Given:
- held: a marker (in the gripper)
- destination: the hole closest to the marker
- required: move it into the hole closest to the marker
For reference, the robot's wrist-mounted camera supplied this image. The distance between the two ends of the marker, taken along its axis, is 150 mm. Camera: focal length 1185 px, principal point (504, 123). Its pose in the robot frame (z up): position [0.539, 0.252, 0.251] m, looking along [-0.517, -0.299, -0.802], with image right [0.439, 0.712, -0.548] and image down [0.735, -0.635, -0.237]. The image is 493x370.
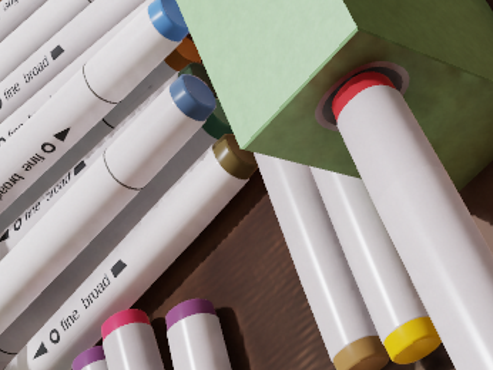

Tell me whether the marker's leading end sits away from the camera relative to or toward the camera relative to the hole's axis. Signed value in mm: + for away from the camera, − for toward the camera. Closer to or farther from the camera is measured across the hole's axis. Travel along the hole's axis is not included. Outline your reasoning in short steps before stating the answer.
Leading end at (360, 94), hole at (362, 97)
Gap along the axis ≈ 1.8 mm
Pushed straight in, it lands at (357, 88)
Its miss has a component of 10.7 px toward the camera
Scale that way ≈ 2.64 px/mm
Offset = 10.7 / 2.64 = 4.1 mm
So: -4.1
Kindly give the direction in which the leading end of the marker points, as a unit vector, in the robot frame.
[-1.00, -0.05, -0.08]
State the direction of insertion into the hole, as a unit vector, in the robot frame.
[-1.00, 0.00, 0.00]
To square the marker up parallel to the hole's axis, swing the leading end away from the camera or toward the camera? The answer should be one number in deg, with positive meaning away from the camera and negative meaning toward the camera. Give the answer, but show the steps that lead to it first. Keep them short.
Leading end at (360, 94)
50 mm back along its center line: (451, 265)
If it were straight, that would be at (455, 276)
The difference has a component of 10.4 px toward the camera
At about 2.25 px/mm, that's 10.4 / 2.25 = 4.6 mm
Its back end leans asin(4.6 / 50) = 5° that way, so its leading end points away from the camera
So: -5
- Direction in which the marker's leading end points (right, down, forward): [-0.43, -0.68, 0.59]
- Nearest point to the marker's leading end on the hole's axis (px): (365, 103)
